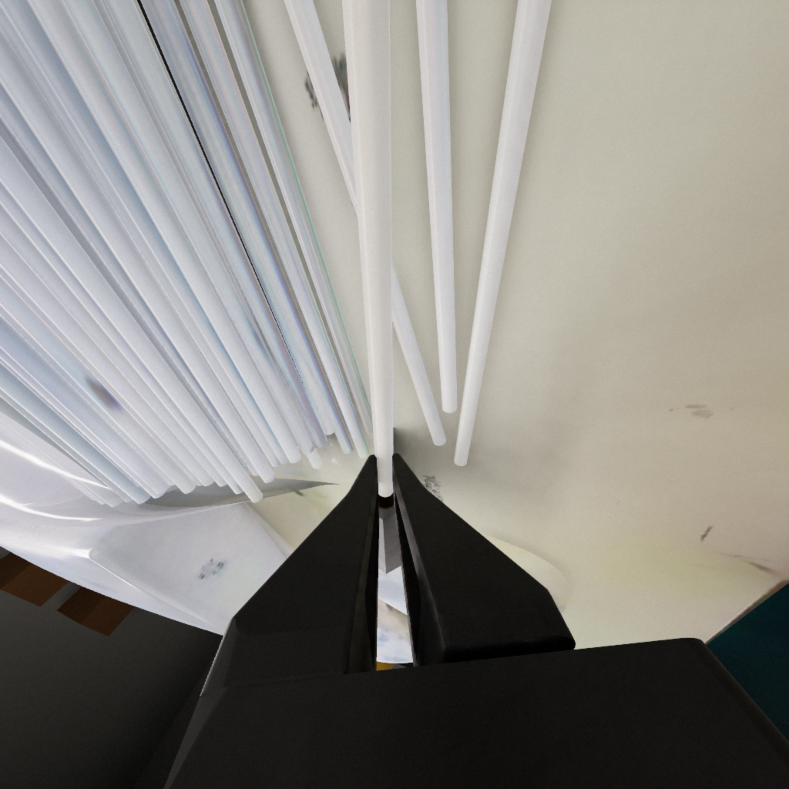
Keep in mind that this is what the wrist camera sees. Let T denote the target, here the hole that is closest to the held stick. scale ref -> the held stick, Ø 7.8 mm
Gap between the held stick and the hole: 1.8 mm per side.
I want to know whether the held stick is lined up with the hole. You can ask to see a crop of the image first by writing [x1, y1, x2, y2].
[330, 440, 430, 540]
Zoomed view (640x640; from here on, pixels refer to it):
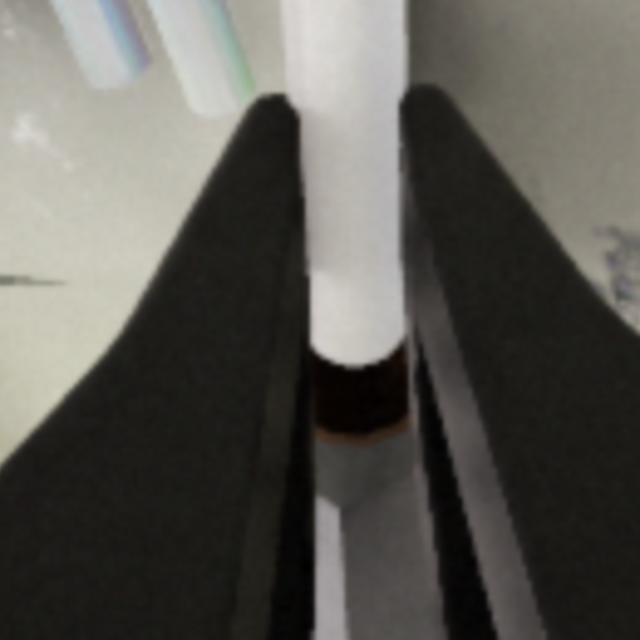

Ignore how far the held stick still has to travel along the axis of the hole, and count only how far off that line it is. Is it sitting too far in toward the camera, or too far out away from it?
Too far out away from it

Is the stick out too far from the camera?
Yes
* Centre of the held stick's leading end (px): (356, 322)
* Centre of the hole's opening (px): (354, 365)
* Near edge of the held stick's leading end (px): (358, 369)
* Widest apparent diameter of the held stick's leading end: 102 px
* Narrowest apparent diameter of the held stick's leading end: 90 px
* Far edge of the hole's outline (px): (351, 298)
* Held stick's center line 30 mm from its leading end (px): (345, 52)
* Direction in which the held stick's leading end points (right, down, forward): [0.00, 0.80, 0.60]
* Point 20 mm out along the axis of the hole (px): (347, 196)
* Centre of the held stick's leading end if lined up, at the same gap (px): (353, 341)
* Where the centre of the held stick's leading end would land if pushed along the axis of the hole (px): (357, 345)
